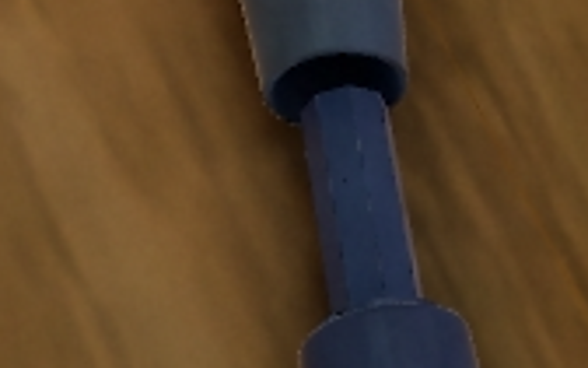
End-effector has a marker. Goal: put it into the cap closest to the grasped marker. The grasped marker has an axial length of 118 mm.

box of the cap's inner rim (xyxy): [271, 53, 401, 127]
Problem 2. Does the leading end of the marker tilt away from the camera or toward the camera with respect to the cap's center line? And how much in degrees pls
away, 1 degree
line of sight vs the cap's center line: 56 degrees
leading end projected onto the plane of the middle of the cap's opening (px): (342, 99)
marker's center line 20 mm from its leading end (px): (373, 281)
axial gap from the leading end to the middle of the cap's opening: 1 mm
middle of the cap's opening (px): (336, 91)
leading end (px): (344, 111)
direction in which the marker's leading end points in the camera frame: [-0.21, -0.87, 0.44]
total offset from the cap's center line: 2 mm
